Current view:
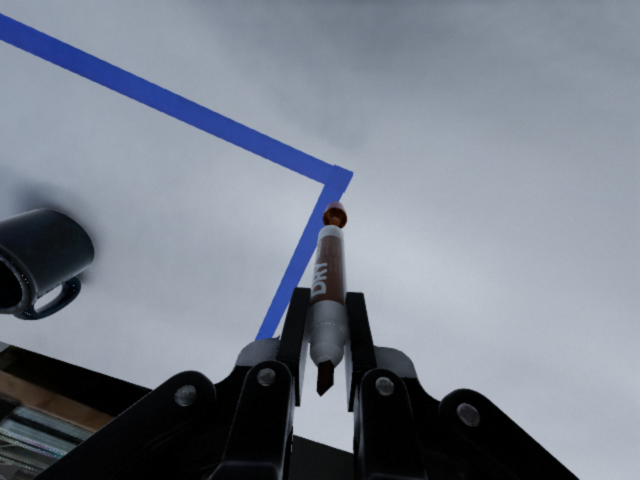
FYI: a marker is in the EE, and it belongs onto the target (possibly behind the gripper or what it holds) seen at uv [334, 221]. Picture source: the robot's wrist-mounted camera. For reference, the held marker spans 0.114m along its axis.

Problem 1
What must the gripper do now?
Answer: Move the marker 2 mm right and 3 mm towards the camera. Then guide it straight on.
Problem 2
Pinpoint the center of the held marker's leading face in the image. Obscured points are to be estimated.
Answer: (331, 236)
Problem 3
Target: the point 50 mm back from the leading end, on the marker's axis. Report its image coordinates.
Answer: (329, 276)
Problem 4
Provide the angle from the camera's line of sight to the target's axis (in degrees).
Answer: 22°
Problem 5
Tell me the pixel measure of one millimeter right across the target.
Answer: 1.3
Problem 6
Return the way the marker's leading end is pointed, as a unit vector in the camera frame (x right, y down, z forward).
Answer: [0.05, -0.42, 0.90]
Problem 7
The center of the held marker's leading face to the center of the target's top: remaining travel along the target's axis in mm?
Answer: 19 mm
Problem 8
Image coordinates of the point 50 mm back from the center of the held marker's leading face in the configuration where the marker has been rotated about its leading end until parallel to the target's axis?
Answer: (328, 277)
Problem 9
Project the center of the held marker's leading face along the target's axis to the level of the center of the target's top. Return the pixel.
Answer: (332, 225)
